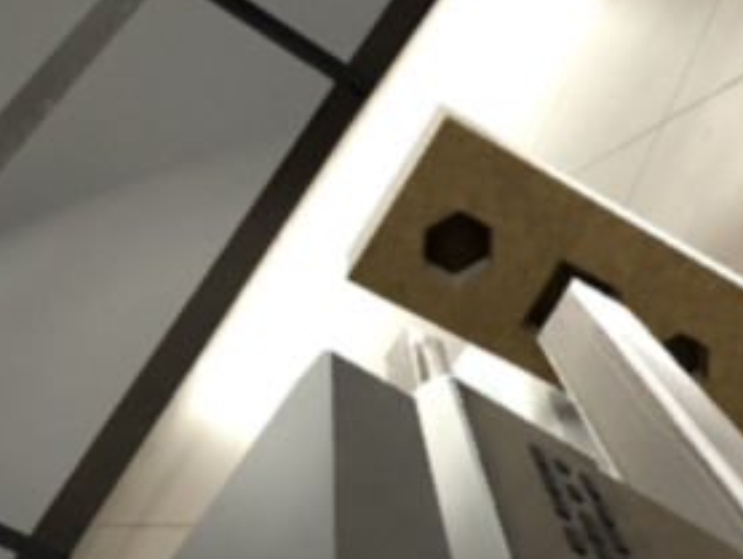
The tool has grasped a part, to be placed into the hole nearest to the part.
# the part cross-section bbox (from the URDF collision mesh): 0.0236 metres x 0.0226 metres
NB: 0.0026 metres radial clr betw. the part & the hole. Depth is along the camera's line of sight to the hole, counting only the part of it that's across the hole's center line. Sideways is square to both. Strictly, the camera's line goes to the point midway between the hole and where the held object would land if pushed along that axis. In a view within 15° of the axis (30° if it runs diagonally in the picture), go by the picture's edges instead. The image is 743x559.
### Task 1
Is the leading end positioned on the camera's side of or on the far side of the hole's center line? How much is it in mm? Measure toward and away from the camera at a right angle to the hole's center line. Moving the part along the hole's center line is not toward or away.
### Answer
Camera's side, 5.8 mm
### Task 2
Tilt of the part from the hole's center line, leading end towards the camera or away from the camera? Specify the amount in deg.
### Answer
Away, 1 degree
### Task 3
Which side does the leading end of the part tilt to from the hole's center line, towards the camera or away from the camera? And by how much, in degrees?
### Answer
Away, 1 degree
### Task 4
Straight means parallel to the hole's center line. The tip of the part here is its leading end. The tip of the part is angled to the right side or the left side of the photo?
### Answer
It is angled to the left side.
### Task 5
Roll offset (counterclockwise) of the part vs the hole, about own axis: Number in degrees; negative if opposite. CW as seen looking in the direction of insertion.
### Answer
-1
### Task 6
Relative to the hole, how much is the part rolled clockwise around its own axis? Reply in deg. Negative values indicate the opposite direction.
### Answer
+1
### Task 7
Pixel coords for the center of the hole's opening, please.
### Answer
x=572, y=309
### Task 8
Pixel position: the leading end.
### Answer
x=583, y=324
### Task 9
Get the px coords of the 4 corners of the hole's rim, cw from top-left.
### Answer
x=561, y=258, x=624, y=293, x=583, y=360, x=519, y=326
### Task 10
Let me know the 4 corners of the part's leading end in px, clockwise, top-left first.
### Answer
x=574, y=277, x=629, y=309, x=592, y=369, x=536, y=339
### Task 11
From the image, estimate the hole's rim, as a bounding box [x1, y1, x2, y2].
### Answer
[519, 258, 624, 360]
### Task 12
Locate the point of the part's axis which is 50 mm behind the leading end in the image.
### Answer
x=619, y=373
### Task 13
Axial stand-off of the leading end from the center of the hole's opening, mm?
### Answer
Hard to tell at this size: about 23 to 65 mm. A closer look would help.
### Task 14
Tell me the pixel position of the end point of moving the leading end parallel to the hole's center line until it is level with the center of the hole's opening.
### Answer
x=566, y=296
